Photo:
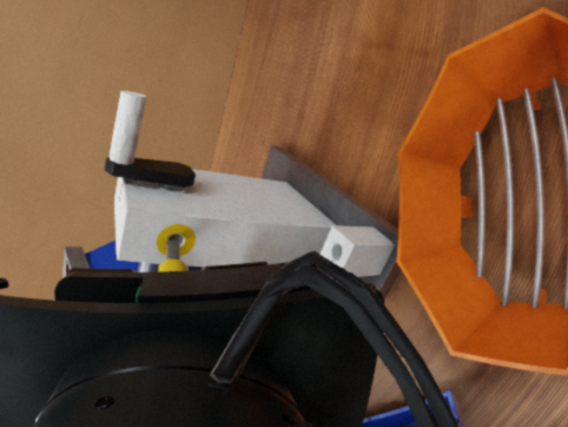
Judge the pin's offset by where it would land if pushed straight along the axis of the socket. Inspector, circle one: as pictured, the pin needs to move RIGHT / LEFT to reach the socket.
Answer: Right

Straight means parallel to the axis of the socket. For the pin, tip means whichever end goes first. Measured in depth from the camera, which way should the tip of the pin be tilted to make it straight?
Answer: Toward the camera

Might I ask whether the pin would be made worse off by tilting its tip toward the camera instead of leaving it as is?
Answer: No

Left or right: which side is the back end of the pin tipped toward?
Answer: Left

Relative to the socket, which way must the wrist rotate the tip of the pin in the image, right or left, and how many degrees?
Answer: Left, 8 degrees

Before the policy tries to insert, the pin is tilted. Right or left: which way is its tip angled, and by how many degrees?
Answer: Right, 8 degrees
